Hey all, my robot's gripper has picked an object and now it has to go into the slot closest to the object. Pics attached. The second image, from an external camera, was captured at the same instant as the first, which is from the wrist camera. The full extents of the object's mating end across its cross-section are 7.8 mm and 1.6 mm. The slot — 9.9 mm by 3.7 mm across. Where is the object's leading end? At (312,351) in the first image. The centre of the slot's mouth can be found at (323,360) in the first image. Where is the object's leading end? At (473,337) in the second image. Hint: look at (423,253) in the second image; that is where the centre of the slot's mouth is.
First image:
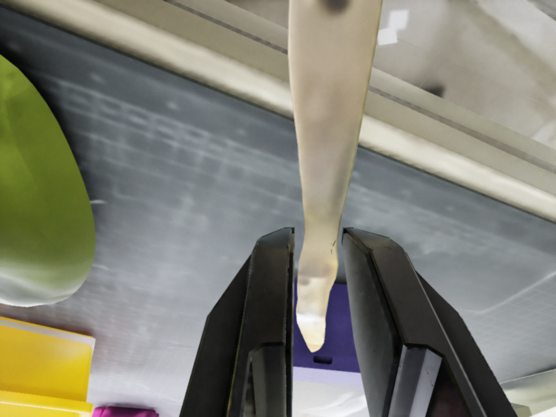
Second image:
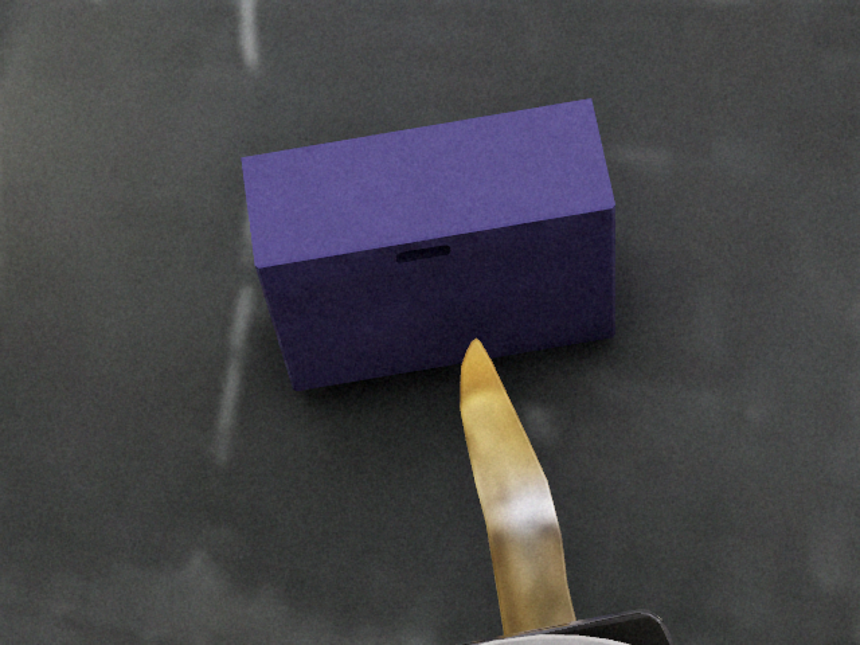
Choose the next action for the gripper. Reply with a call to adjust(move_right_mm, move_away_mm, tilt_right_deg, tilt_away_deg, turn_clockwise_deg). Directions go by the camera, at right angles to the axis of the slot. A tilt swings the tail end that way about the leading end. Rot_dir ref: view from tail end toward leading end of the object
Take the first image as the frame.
adjust(5.5, 4.3, 1, -1, -3)
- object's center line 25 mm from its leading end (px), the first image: (314,328)
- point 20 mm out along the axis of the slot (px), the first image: (325,345)
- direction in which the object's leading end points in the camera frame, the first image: [0.04, 0.67, 0.74]
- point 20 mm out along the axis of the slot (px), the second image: (440,353)
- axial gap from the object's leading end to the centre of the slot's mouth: 20 mm
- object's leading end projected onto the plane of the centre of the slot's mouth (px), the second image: (455,238)
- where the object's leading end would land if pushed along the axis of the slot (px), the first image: (310,365)
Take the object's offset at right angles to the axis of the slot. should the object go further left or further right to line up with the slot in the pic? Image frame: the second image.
further left
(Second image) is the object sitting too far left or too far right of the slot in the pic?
too far right
